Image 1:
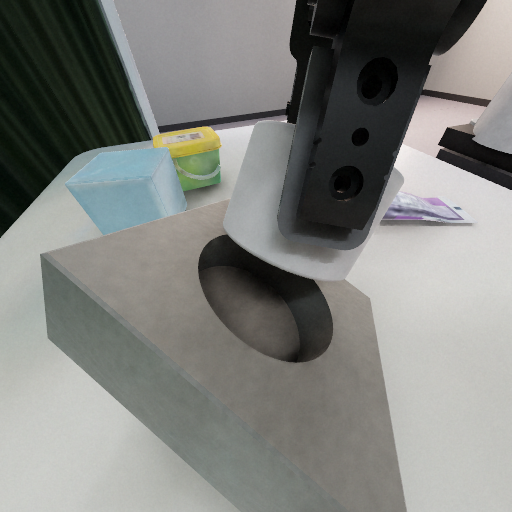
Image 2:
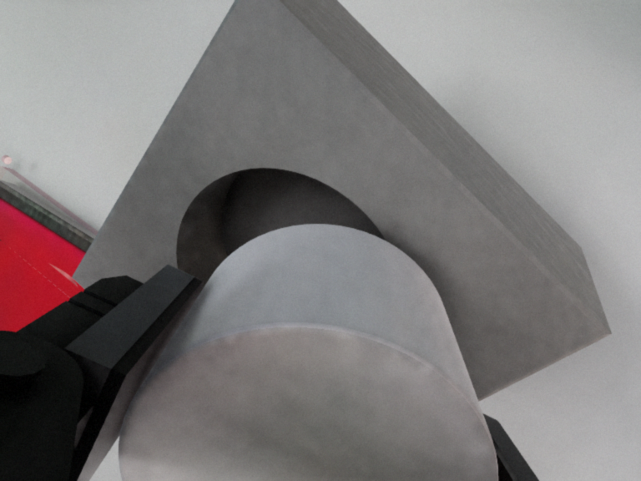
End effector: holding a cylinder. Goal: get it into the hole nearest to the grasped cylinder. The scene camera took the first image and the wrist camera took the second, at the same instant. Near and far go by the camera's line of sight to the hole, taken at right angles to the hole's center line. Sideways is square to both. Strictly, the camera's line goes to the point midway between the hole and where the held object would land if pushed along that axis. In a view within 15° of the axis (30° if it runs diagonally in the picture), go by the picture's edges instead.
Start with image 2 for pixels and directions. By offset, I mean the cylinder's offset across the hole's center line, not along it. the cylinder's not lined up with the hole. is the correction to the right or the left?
to the left
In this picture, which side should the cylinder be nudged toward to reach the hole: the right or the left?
It should be nudged toward the left.
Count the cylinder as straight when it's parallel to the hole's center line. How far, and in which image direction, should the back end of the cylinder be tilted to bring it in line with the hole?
12° to the left
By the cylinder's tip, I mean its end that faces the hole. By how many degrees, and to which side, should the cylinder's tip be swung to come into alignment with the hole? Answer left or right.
12 degrees, right
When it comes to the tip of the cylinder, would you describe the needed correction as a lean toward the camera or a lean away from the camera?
Toward
